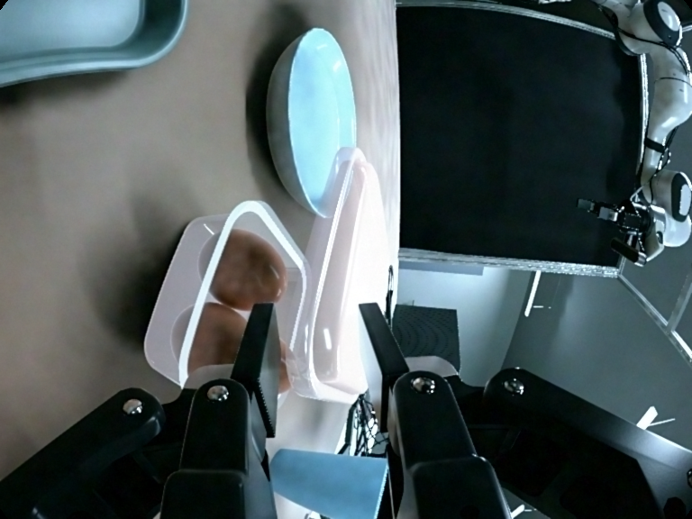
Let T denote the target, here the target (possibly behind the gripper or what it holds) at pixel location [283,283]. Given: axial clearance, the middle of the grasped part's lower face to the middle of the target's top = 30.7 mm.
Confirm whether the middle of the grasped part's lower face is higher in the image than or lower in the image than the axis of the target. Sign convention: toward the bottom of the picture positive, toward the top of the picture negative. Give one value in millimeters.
-0.6

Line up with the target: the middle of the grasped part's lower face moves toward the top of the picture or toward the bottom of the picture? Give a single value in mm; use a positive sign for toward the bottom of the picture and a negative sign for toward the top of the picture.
0.6

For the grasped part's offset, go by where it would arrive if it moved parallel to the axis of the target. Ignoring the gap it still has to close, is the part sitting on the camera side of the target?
No

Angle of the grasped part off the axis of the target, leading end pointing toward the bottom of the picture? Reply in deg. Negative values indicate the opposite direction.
1

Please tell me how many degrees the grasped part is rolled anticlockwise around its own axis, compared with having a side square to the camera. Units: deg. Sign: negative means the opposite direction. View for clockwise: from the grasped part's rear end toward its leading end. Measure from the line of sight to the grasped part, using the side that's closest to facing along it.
-23

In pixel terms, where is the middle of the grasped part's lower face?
(347, 289)

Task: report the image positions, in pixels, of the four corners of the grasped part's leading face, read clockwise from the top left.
(344, 124), (374, 253), (348, 405), (270, 388)

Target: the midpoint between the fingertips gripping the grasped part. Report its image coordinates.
(317, 331)

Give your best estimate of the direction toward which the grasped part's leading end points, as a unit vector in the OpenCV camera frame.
[-0.96, -0.06, 0.26]

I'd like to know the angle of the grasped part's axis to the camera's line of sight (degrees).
76

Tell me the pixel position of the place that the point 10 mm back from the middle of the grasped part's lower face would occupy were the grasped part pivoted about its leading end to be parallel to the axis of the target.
(368, 291)

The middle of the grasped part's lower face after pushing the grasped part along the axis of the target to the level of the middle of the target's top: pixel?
(286, 282)
